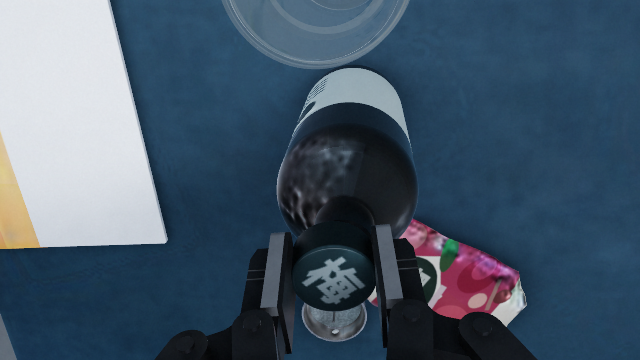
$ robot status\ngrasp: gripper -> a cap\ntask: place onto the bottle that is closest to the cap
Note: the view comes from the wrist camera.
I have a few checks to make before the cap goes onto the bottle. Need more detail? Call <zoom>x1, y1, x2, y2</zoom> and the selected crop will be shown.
<zoom>240, 150, 400, 310</zoom>
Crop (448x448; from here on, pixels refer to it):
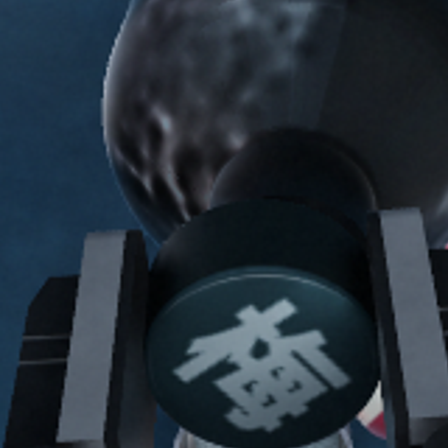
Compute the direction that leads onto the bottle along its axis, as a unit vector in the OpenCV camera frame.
[0.08, -0.40, 0.91]
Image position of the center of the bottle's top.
(287, 274)
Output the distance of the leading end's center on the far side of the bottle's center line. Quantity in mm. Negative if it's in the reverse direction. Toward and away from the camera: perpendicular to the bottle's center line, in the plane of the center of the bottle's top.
1
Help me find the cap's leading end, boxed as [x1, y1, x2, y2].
[147, 197, 374, 378]
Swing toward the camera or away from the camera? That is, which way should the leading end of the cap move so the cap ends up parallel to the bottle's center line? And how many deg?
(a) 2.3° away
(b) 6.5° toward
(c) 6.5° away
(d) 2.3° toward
c
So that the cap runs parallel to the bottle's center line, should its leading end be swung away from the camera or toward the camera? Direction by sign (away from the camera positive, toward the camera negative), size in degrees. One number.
6.5
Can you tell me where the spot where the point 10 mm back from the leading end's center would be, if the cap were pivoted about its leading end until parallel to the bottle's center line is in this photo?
(256, 333)
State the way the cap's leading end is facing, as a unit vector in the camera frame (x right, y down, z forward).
[0.01, -0.50, 0.86]
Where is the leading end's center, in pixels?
(261, 291)
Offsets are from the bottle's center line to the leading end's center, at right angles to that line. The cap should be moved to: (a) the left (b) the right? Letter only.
b
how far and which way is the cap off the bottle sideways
3 mm left
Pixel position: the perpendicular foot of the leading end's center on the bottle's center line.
(285, 290)
